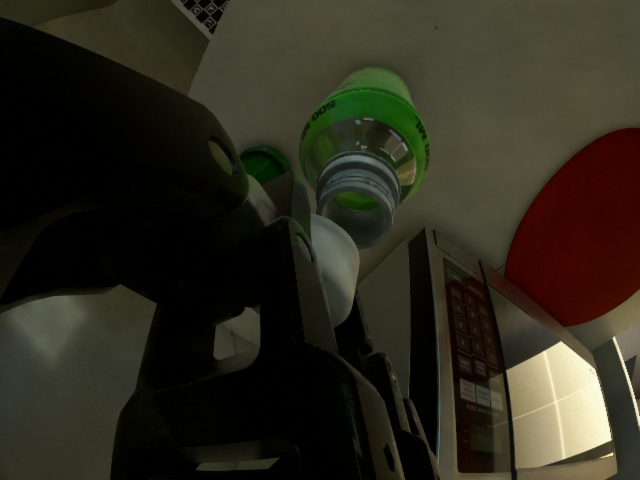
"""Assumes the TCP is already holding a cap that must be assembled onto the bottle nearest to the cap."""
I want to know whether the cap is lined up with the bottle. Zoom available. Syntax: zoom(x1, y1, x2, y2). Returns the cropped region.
zoom(180, 110, 410, 340)
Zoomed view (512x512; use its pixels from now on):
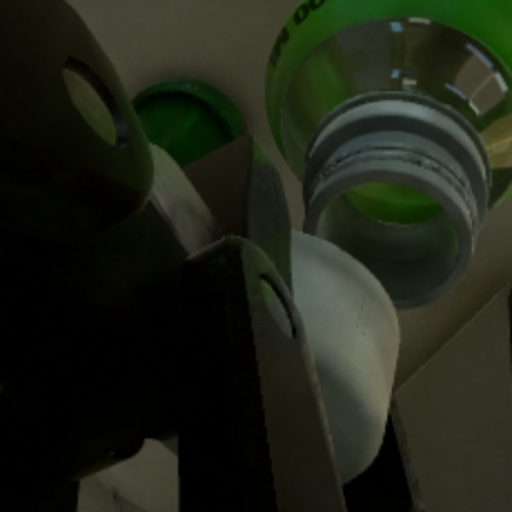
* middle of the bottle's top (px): (386, 245)
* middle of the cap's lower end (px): (284, 320)
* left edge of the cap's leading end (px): (174, 289)
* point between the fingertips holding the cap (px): (259, 281)
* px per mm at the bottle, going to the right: 6.8
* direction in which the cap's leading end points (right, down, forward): [0.21, -0.63, 0.75]
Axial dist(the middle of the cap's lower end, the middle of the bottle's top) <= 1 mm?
no
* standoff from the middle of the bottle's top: 17.8 mm
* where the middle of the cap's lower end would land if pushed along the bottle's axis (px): (311, 241)
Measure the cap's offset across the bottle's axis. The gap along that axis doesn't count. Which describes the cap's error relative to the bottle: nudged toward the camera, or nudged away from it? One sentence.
It's nudged away from the camera.
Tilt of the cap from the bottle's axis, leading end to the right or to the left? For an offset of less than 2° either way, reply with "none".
none
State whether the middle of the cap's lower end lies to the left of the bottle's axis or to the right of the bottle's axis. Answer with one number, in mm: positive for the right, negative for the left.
-10.8
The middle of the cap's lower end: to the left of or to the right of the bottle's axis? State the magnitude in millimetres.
left, 10.8 mm
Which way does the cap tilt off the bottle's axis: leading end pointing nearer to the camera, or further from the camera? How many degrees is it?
0°
